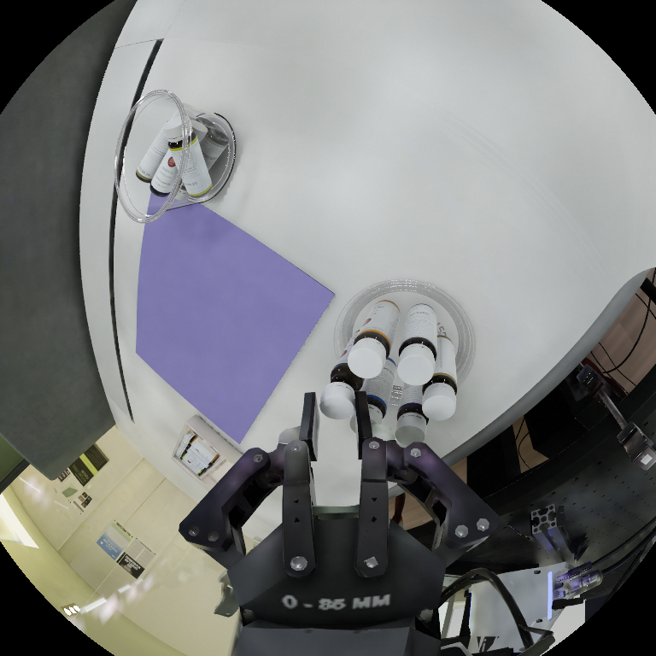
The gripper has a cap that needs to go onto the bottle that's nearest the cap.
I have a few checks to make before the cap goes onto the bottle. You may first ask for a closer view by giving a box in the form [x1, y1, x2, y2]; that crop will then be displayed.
[280, 340, 380, 440]
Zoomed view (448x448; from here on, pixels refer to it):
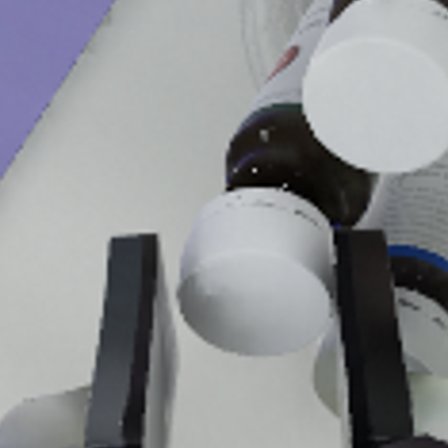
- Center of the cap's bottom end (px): (262, 240)
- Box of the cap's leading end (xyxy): [191, 187, 333, 290]
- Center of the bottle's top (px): (277, 217)
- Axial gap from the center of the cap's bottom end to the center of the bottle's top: 8.3 mm
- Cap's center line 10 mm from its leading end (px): (256, 290)

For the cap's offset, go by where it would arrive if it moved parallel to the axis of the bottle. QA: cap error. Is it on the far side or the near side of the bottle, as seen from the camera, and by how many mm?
Near side, 2.3 mm

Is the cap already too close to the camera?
Yes
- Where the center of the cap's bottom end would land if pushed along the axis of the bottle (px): (279, 206)

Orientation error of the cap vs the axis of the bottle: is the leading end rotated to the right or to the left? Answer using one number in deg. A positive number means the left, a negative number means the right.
+14
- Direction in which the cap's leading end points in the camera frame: [0.11, -0.49, 0.86]
